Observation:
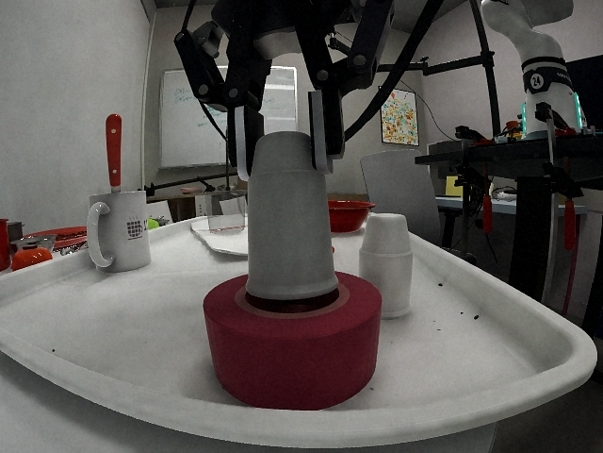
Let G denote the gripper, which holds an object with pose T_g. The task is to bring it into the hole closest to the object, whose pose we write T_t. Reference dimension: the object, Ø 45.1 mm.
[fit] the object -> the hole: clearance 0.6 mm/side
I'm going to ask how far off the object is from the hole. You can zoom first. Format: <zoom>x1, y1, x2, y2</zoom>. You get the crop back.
<zoom>160, 120, 420, 380</zoom>
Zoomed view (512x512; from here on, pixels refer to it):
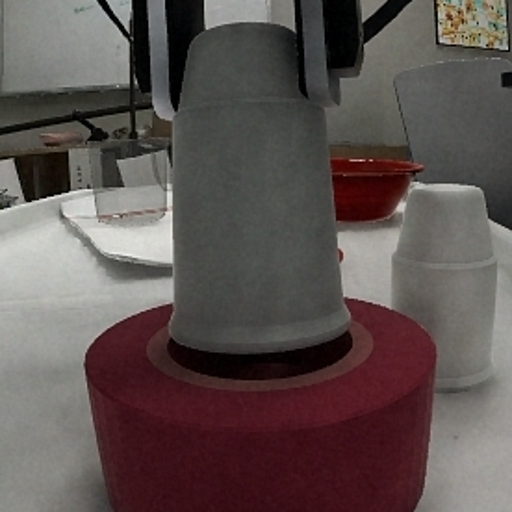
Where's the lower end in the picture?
(259, 327)
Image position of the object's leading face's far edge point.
(259, 308)
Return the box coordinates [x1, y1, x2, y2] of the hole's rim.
[166, 310, 353, 380]
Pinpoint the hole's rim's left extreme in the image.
(167, 342)
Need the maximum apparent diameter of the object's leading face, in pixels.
182
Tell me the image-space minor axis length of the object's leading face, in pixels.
45
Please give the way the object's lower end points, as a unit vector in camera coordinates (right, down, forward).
[0.05, 1.00, 0.04]
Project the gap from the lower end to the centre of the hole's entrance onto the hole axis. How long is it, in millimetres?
3.4 mm
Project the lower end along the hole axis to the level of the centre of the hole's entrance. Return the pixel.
(260, 340)
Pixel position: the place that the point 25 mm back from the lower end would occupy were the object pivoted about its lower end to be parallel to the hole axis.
(256, 228)
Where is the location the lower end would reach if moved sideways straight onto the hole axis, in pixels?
(259, 327)
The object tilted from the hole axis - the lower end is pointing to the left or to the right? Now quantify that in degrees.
1 degree right
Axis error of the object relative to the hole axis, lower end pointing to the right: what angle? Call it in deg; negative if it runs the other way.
1
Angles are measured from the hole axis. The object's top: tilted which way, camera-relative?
Away from the camera.
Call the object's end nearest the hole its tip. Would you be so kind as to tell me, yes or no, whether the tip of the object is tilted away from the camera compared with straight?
No
